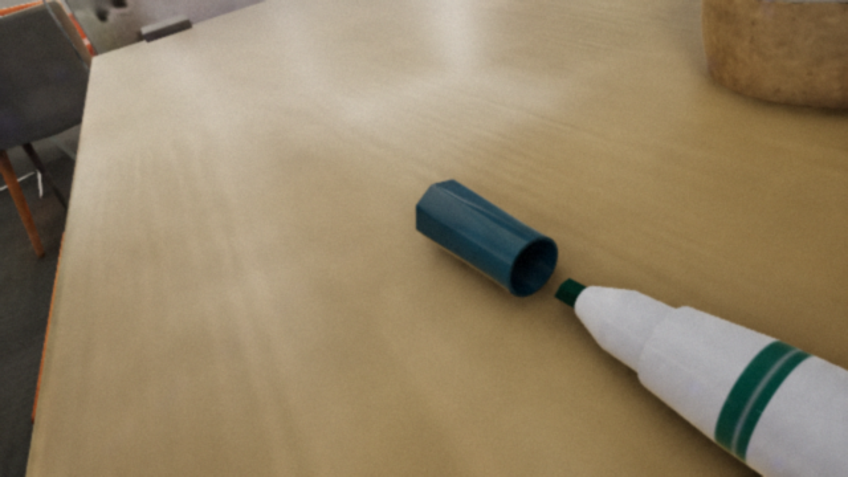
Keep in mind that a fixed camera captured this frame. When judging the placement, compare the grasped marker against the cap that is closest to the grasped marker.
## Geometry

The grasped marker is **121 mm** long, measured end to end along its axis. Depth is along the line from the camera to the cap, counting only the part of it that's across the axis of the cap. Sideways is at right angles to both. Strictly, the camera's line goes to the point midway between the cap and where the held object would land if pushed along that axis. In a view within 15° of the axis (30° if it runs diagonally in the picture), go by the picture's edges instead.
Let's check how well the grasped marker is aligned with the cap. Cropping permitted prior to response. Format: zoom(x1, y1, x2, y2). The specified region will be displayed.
zoom(480, 190, 700, 410)
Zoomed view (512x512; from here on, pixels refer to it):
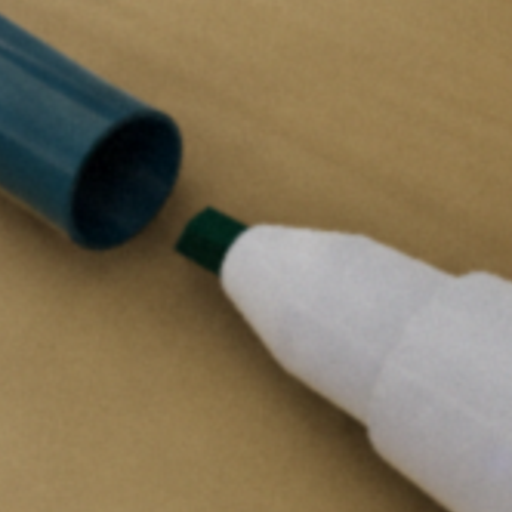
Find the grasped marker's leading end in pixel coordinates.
(180, 229)
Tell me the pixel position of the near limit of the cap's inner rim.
(88, 158)
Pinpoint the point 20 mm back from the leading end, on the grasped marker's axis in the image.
(379, 343)
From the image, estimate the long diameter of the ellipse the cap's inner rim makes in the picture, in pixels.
143 px
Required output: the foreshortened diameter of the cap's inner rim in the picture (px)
85 px
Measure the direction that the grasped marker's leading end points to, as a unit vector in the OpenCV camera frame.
[-0.53, -0.35, 0.77]
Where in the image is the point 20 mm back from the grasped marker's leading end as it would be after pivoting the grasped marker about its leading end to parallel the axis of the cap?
(378, 354)
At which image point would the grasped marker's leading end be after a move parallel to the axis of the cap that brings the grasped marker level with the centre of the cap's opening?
(130, 197)
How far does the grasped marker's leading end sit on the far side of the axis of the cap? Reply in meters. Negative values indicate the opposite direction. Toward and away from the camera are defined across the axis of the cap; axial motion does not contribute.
+0.0019
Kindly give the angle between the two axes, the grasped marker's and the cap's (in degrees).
3°
